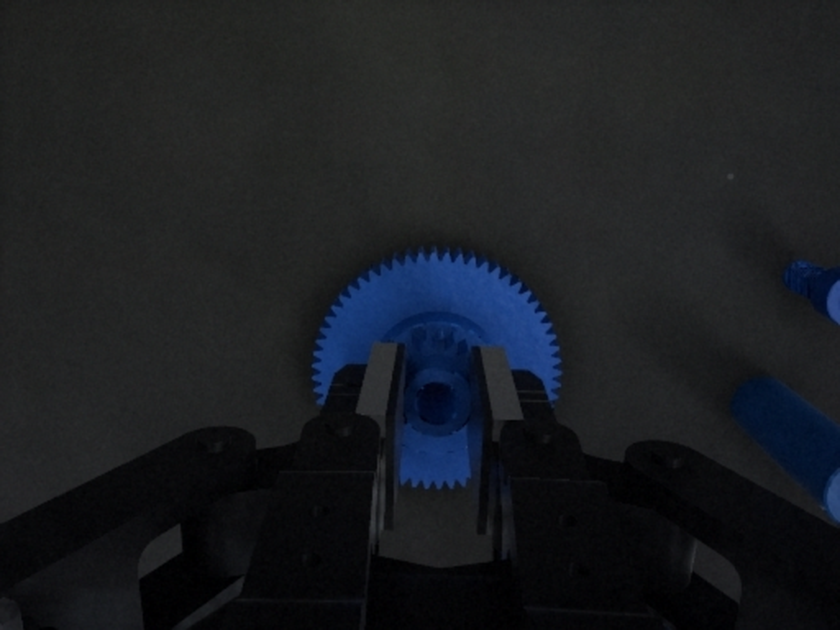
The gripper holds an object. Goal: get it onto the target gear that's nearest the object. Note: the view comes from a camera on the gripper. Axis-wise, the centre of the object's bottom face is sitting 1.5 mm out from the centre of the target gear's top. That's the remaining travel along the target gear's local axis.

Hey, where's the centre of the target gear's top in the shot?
(436, 390)
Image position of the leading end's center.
(435, 373)
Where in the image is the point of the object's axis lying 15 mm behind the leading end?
(436, 395)
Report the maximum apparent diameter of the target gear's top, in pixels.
140 px
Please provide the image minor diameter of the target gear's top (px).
132 px
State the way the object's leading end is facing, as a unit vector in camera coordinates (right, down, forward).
[0.00, -0.23, 0.97]
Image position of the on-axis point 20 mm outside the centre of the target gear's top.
(437, 423)
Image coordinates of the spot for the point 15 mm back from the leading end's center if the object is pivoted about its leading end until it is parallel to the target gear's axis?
(436, 396)
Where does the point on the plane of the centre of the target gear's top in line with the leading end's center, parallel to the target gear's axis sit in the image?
(435, 371)
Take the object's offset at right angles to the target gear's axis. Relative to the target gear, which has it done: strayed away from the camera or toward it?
toward
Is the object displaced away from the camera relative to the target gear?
No
